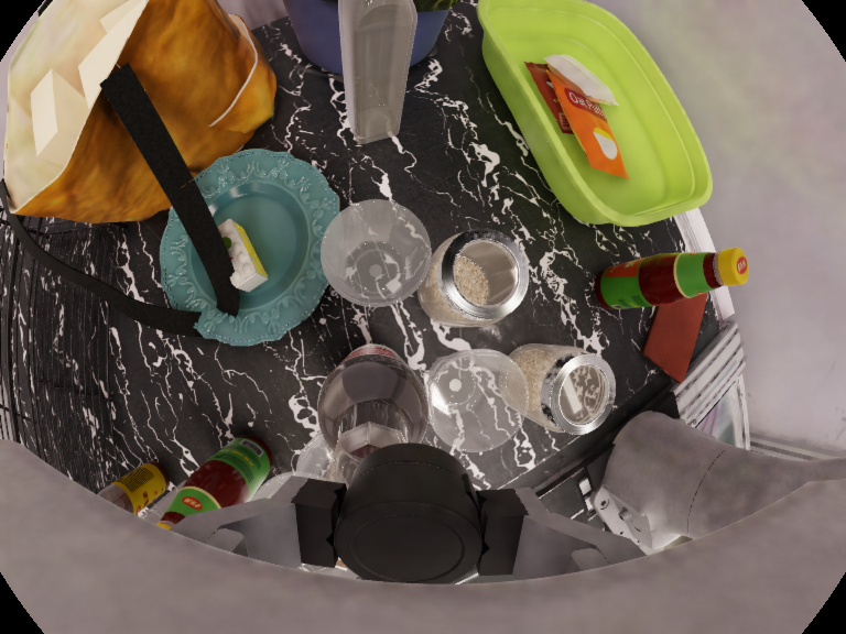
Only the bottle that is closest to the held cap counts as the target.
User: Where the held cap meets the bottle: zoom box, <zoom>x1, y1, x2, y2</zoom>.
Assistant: <zoom>230, 340, 520, 630</zoom>
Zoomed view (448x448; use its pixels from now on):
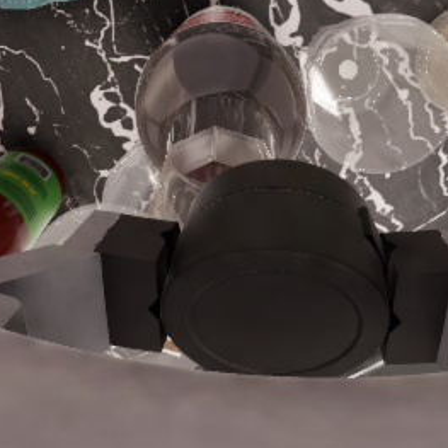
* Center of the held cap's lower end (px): (279, 233)
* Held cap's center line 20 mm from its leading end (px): (274, 314)
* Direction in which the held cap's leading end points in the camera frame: [0.01, -0.19, 0.98]
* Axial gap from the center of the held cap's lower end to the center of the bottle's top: 7.1 mm
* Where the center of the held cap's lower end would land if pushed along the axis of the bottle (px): (275, 216)
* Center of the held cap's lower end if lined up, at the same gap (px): (220, 240)
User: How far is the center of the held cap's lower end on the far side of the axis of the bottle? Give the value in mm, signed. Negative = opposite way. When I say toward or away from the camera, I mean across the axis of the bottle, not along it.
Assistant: -0.4
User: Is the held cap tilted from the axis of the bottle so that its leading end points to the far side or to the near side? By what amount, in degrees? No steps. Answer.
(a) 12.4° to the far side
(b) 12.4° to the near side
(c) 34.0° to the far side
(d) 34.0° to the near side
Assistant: b
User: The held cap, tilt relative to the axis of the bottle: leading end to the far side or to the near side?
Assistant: Near side
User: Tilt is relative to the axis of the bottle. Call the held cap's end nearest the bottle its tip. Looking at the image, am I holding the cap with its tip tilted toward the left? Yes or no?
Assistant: No
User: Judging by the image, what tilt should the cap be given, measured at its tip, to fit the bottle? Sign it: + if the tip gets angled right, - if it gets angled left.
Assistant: -9.2°
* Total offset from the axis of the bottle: 10.7 mm
